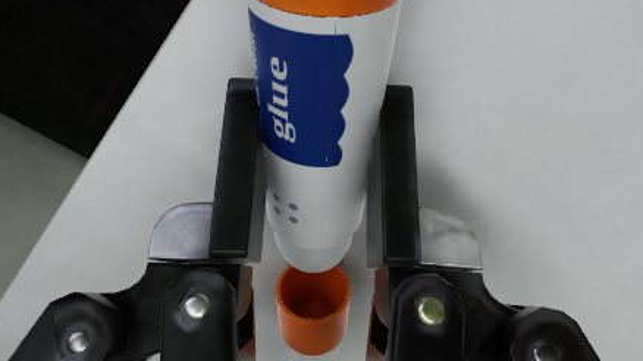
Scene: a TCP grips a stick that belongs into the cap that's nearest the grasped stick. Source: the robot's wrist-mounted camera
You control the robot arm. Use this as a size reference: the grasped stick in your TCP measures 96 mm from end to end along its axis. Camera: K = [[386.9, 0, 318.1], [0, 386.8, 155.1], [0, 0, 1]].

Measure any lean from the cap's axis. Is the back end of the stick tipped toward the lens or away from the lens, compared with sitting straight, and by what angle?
Toward the lens, 7°
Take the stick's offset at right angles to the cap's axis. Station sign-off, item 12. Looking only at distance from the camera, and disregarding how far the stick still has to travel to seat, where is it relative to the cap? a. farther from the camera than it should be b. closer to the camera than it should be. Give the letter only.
b
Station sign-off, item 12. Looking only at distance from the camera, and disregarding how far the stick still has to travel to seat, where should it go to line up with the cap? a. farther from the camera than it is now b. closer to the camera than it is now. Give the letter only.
a
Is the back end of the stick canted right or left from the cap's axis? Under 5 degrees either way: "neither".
neither
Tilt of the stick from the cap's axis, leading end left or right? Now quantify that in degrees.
1 degree left
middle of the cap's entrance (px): (313,287)
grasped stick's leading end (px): (313,242)
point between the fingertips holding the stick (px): (319,99)
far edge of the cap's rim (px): (313,260)
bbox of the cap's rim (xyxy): [279, 260, 346, 319]
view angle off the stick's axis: 34 degrees
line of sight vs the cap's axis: 34 degrees
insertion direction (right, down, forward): [-0.01, 0.80, 0.60]
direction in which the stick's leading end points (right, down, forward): [-0.04, 0.72, 0.69]
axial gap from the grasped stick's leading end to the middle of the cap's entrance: 2.84 cm
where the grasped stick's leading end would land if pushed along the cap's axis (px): (312,294)
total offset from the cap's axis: 0.28 cm
